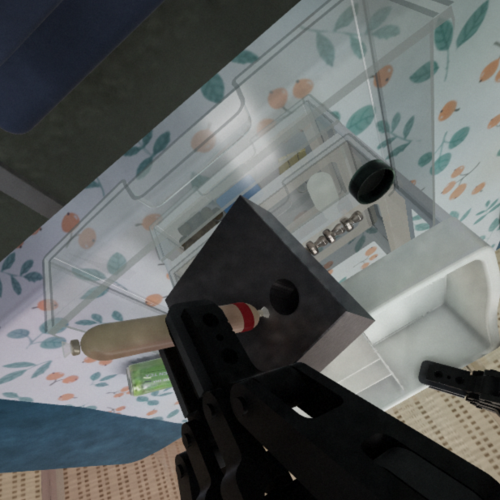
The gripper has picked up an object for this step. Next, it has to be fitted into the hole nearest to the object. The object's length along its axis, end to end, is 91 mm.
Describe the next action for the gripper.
Swing the object's tail end 18.6° toward the top of the picture and 8.7° nearer to the camera, pivoting on its leading end. Move the object 10 mm toward the top of the picture and 7 mm nearer to the camera. Then slide it straight in.
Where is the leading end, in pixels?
[265, 312]
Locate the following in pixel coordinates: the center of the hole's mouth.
[283, 296]
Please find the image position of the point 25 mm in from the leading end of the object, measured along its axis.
[223, 319]
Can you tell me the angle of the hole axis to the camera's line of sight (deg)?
36.7
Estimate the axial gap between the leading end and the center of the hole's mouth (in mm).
1
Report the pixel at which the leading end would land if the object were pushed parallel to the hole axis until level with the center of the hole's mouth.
[266, 312]
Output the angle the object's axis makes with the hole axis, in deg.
20.4
